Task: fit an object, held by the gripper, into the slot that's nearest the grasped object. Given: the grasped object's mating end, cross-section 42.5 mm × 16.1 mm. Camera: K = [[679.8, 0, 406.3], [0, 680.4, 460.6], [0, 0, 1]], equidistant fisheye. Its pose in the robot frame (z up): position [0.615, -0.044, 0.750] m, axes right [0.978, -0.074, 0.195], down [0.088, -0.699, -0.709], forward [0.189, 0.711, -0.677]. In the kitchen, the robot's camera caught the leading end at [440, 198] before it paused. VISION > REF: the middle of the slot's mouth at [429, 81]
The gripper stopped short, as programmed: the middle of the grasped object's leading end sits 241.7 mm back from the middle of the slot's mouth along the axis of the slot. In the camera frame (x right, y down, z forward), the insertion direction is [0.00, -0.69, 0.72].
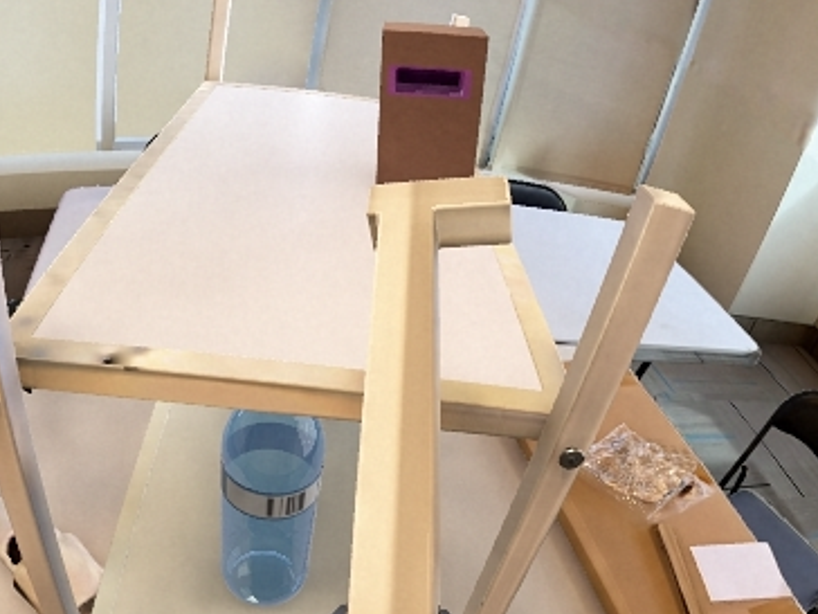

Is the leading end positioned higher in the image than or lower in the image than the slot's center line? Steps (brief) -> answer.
Leading end at [440, 198], slot at [429, 81]
Gap along the axis ≈ 241.7 mm
Pushed straight in, it lands at [422, 63]
Its miss has a component of 18.2 px toward the top of the picture
Scale that way ≈ 1.48 px/mm
Offset = 18.2 / 1.48 = 12.3 mm
Final answer: higher
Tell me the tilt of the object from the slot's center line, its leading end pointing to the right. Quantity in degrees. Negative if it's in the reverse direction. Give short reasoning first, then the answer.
Leading end at [440, 198]
50 mm back along its center line: [442, 306]
If it were straight, that would be at [448, 271]
The difference has a component of 5.2 px to the left
At about 3.91 px/mm, that's 5.2 / 3.91 = 1.3 mm
Its back end leans asin(1.3 / 50) = 1° that way, so its leading end points to the right
Final answer: 1
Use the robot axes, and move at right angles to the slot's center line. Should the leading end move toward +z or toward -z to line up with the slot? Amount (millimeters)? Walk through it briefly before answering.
Move to the right ≈ 4.6 mm, along [0.98, -0.07, 0.19]
Move toward the bottom of the picture ≈ 12.3 mm, along [0.19, -0.01, -0.98]
z: 4.6 × 0.19 + 12.3 × -0.98 = -11.2 mm
Final answer: 11.2 mm -z
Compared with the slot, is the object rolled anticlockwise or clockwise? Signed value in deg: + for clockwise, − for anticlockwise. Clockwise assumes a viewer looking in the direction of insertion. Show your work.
Across its leading end, its midline runs from [373, 204] to [507, 194]
Matched to the slot, that would run from [372, 194] to [507, 204]
So it's rolled about 10° anticlockwise
Final answer: -10
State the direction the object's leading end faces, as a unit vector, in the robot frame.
[0.06, 0.97, 0.22]
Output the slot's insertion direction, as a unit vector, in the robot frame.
[0.07, 1.00, 0.00]
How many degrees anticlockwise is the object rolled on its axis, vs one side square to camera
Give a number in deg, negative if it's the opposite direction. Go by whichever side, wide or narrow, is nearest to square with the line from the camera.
4
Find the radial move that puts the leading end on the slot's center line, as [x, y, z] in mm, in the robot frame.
[6.9, -0.5, -11.2]
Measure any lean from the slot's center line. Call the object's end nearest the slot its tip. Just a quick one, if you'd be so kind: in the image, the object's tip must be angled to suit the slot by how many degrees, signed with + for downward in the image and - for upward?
+13°
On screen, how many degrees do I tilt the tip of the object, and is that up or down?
13°, down
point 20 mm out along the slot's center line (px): [430, 88]
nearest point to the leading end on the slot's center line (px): [453, 234]
